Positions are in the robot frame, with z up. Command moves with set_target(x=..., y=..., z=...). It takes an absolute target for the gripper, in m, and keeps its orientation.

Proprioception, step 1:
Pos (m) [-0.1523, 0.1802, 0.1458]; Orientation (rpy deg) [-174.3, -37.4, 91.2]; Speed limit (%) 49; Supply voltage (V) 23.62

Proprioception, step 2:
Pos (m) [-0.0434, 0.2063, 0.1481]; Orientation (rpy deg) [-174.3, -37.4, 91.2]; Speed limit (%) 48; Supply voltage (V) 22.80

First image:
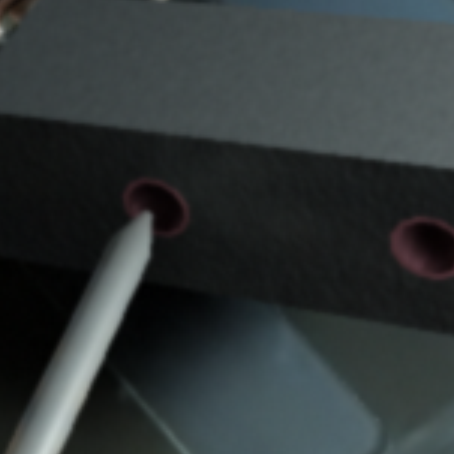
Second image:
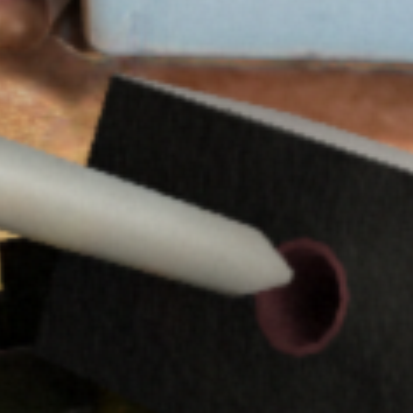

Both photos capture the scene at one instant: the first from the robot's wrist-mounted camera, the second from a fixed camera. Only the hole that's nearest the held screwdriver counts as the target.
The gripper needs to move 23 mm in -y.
set_target(x=-0.0434, y=0.1833, z=0.1481)
